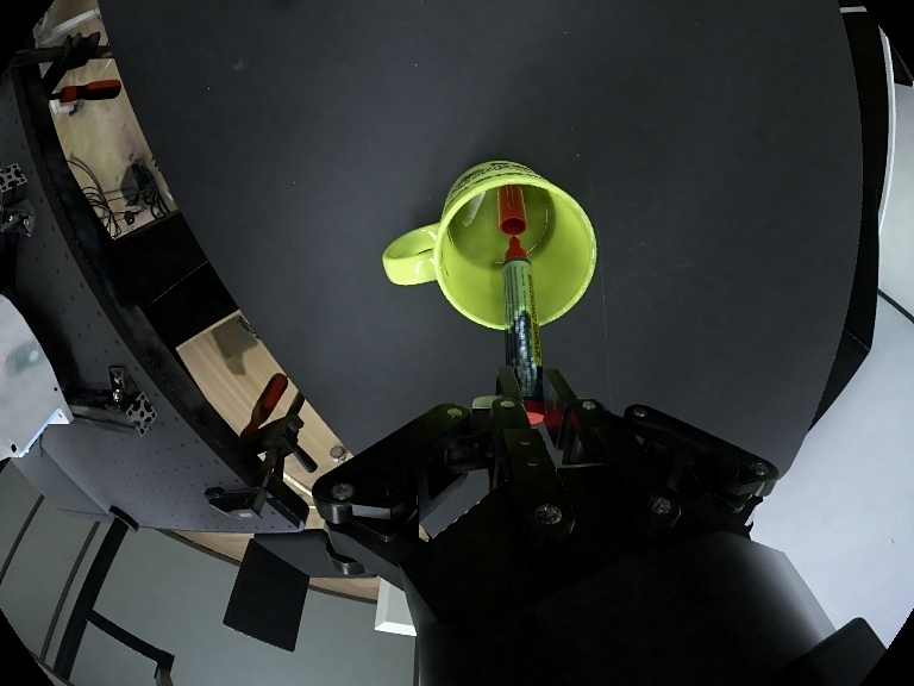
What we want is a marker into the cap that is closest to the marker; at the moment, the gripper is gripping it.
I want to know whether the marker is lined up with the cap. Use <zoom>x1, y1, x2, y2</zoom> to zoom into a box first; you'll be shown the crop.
<zoom>440, 180, 560, 300</zoom>
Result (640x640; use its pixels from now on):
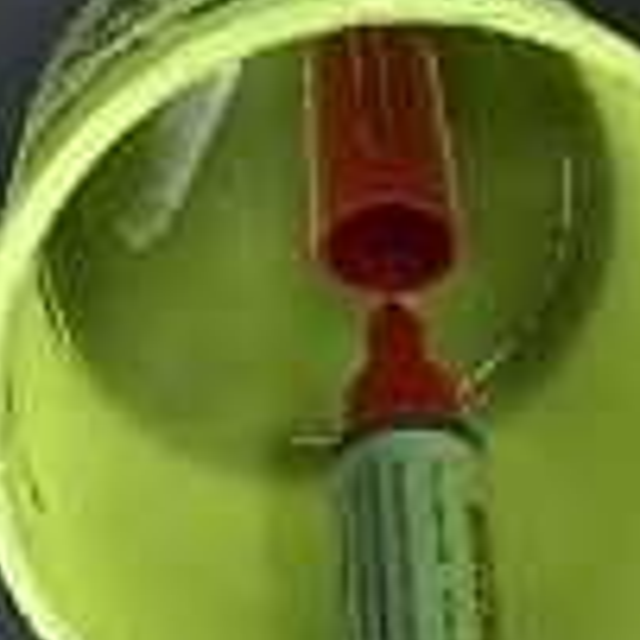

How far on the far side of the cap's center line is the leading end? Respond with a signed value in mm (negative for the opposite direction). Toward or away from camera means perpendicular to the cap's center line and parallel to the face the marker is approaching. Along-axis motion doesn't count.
2

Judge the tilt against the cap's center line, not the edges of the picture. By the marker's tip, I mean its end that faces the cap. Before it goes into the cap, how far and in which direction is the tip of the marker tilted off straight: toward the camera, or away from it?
6° away from the camera

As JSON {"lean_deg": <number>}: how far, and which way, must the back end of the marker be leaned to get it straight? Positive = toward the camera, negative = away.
{"lean_deg": -6}

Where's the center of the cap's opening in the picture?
[388, 248]

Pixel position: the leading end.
[391, 298]

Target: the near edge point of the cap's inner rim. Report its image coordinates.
[384, 204]

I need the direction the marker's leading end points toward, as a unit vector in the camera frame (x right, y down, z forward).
[0.04, -0.85, 0.52]

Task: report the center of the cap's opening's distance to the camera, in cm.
23.8 cm

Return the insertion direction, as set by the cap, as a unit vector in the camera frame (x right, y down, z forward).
[0.03, -0.91, 0.42]

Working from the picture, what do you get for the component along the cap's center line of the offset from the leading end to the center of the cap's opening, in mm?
7

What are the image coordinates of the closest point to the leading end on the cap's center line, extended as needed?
[391, 289]

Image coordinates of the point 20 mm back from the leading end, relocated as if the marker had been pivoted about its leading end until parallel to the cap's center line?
[402, 429]
